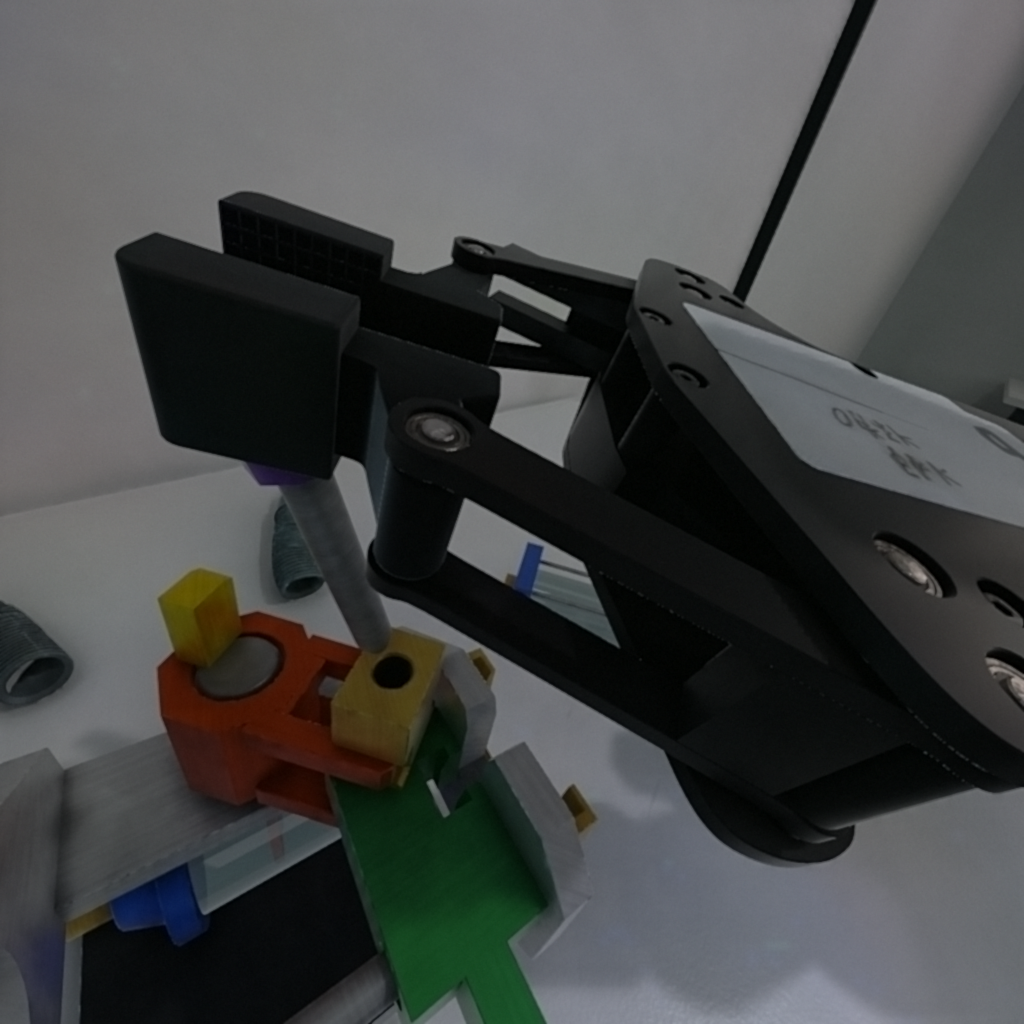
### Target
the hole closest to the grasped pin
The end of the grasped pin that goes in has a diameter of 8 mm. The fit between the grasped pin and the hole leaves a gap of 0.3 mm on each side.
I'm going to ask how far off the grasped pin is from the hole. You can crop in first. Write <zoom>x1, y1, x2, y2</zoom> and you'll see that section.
<zoom>280, 520, 480, 720</zoom>
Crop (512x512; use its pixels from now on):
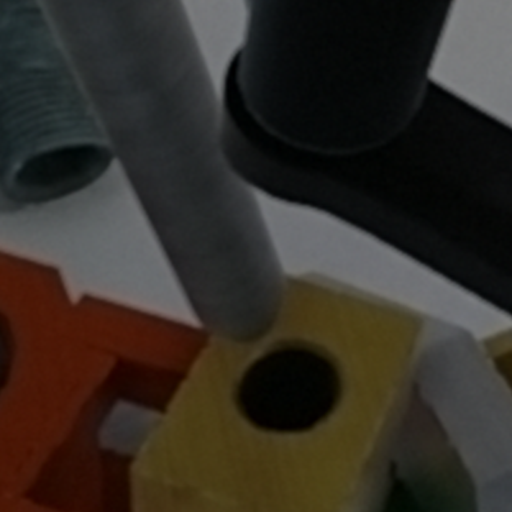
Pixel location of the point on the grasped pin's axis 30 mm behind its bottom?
(153, 95)
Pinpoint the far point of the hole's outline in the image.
(292, 345)
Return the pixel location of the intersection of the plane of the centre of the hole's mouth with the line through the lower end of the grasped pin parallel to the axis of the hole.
(248, 371)
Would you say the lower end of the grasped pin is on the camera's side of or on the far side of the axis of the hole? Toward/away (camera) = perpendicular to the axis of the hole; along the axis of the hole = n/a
Far side
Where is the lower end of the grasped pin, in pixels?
(250, 318)
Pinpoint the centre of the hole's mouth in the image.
(291, 386)
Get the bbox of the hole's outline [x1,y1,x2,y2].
[241, 346, 340, 429]
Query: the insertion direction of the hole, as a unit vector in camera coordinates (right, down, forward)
[-0.19, 0.81, 0.55]
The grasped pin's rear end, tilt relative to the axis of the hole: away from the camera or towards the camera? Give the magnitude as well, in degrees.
Towards, 7°
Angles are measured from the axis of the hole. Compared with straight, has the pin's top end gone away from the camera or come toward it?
Toward
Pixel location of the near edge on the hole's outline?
(289, 429)
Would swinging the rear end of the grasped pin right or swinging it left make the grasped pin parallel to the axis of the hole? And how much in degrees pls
Right, 13°
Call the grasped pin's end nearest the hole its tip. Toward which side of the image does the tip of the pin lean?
Right
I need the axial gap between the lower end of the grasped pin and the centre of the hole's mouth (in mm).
7.6 mm
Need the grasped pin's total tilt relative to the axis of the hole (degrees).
15°
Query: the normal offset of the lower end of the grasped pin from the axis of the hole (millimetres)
4.2 mm
